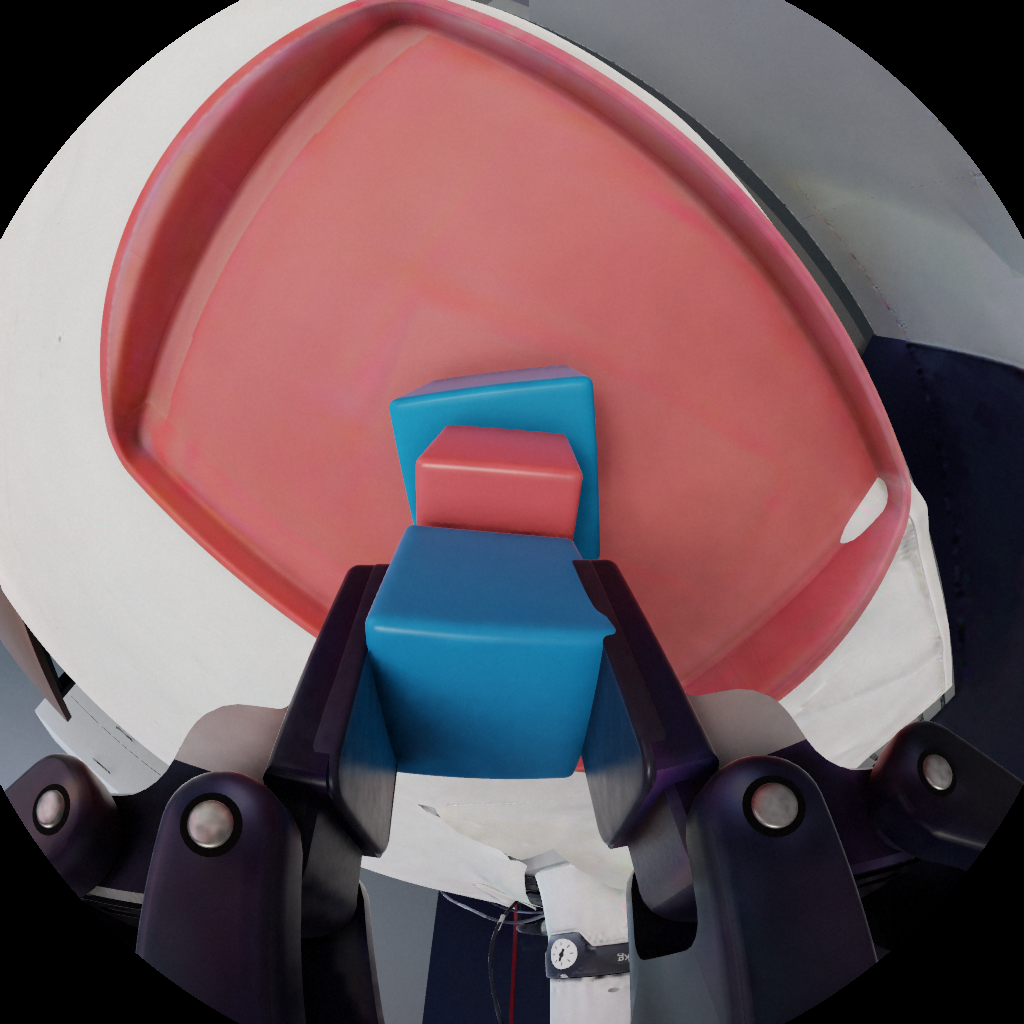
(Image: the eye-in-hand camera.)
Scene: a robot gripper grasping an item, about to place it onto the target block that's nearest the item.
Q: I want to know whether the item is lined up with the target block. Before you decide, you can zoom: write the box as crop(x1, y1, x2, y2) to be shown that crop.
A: crop(220, 310, 670, 760)
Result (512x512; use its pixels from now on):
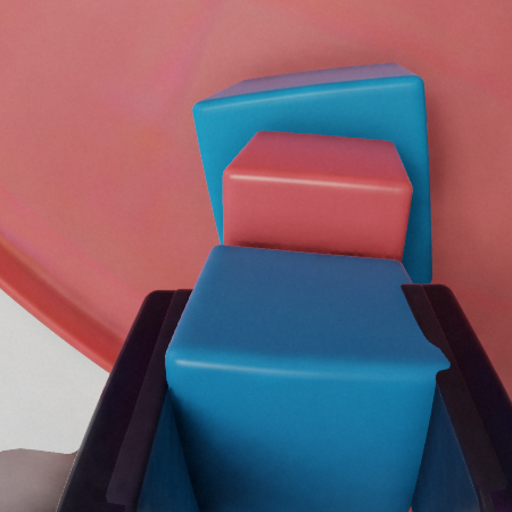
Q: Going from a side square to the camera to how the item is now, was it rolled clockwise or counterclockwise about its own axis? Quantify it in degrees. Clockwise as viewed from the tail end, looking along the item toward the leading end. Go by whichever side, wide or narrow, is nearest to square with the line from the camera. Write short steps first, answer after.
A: Across its leading end, its midline runs from [210, 324] to [387, 337]
Square to the camera, that would run from [211, 332] to [388, 329]
So it's rolled about 6° clockwise
So: 6° clockwise
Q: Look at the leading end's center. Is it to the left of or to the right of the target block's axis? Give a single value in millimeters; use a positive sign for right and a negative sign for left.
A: -0.2
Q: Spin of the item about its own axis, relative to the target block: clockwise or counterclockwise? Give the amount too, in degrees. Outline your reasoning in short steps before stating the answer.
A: Across its leading end, its midline runs from [210, 324] to [387, 337]
Matched to the target block, that would run from [210, 327] to [387, 334]
So it's rolled about 2° clockwise
So: 2° clockwise
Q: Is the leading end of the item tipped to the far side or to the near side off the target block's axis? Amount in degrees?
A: 6° to the far side
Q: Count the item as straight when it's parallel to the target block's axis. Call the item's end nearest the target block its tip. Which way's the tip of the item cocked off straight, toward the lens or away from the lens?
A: Away
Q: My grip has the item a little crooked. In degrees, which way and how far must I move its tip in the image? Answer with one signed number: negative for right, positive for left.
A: -5°
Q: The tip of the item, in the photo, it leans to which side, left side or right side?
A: left
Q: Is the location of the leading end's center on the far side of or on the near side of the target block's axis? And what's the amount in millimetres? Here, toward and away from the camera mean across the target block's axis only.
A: 10.5 mm to the far side
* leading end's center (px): [299, 332]
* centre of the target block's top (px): [311, 263]
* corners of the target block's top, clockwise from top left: [220, 168], [415, 185], [388, 341], [225, 327]
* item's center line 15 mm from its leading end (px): [301, 390]
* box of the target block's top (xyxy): [220, 168, 415, 341]
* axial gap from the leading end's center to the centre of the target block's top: 4.5 mm
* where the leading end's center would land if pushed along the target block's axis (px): [302, 316]
